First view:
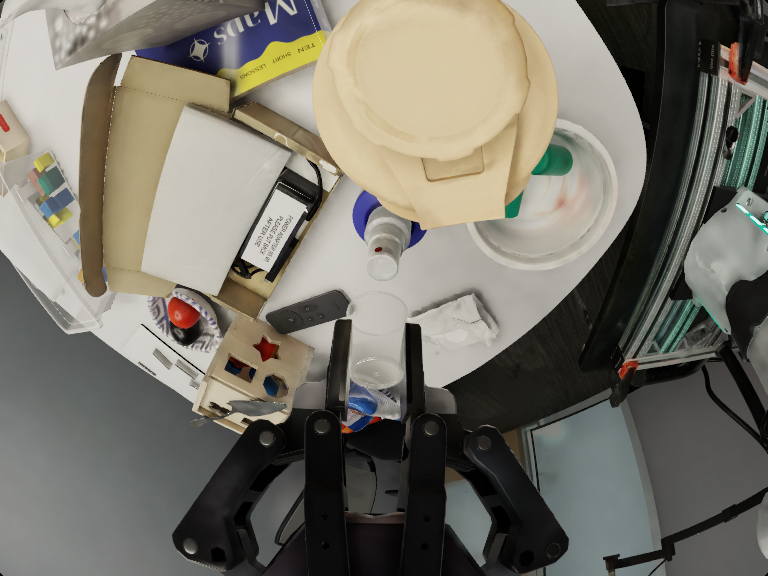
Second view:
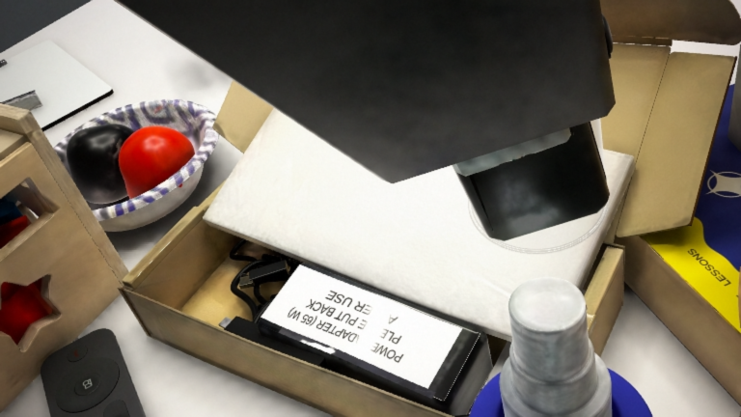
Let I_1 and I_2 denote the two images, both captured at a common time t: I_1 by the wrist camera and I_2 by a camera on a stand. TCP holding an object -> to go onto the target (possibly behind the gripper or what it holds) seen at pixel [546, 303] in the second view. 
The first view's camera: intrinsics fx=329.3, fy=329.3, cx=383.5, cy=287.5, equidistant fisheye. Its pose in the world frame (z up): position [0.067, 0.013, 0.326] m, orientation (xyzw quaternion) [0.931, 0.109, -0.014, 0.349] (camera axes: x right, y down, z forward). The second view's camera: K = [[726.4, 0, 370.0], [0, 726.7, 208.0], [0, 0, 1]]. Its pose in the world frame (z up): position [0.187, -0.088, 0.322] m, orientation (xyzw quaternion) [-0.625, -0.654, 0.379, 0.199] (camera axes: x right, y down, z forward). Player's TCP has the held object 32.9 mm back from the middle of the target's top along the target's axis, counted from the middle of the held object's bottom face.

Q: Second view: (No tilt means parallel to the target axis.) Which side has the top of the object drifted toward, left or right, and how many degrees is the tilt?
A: Right, 1.9°
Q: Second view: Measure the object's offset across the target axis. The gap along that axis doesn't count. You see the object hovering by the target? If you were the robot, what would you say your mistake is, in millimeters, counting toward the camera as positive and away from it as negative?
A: +1.7 mm
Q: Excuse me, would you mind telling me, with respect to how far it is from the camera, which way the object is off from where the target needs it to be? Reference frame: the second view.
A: Too near the camera
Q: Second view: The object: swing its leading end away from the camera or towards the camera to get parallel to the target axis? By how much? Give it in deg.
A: towards, 6.2 degrees
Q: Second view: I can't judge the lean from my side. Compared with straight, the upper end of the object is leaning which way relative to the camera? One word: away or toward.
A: toward
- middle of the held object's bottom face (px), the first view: (377,314)
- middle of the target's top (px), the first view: (381,268)
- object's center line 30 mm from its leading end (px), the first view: (376,368)
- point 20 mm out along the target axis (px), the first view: (377,294)
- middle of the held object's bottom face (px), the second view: (536,201)
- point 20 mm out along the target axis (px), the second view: (540,241)
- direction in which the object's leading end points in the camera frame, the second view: [0.19, 0.67, 0.72]
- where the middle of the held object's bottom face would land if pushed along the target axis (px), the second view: (546,308)
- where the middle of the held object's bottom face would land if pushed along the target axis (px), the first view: (384,269)
